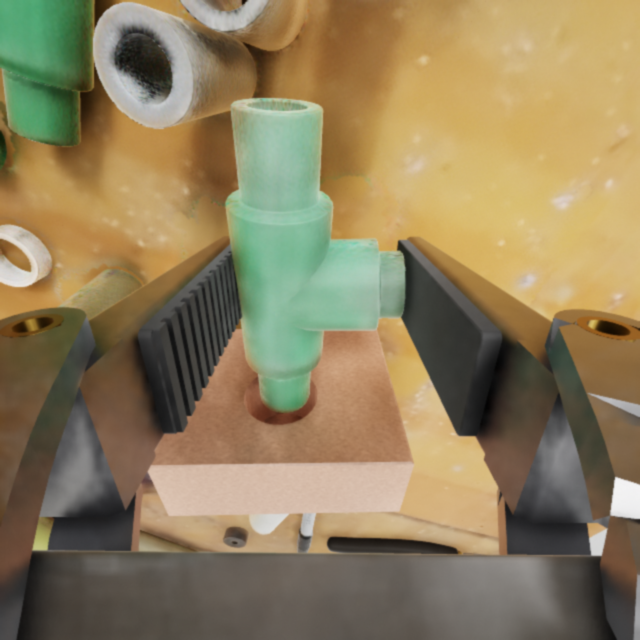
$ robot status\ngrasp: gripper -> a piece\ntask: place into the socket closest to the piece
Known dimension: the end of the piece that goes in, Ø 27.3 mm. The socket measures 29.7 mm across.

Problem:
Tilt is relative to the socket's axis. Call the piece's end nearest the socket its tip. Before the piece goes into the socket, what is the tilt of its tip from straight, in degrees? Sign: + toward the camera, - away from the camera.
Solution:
-6°
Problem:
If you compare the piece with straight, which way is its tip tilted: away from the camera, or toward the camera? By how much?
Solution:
Away from the camera, 6 degrees
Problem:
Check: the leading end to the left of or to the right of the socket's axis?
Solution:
Right
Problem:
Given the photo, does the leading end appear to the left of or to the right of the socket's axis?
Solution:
Right
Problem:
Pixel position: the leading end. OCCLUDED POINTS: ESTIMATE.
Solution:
[285, 392]
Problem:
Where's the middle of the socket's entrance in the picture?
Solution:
[281, 394]
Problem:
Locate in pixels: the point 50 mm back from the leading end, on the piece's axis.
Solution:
[280, 292]
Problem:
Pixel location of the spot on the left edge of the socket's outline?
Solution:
[243, 397]
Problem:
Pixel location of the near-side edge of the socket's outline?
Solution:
[282, 424]
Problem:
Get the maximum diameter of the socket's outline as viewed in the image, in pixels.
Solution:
74 px
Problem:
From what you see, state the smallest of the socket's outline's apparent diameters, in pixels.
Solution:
55 px
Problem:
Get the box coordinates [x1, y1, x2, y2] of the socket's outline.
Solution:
[243, 369, 317, 424]
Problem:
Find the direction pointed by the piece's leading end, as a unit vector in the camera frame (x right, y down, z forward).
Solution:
[-0.04, 0.76, 0.65]
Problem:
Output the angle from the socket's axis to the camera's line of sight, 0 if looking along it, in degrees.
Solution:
43 deg
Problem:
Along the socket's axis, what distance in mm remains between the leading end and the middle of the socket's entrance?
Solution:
1.2 mm
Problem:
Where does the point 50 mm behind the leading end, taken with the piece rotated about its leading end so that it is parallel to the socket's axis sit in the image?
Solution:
[279, 284]
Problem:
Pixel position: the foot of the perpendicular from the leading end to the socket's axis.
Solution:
[281, 392]
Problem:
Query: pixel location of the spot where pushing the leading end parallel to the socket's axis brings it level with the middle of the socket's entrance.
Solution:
[285, 394]
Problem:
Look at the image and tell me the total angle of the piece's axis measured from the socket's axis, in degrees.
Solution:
6 deg
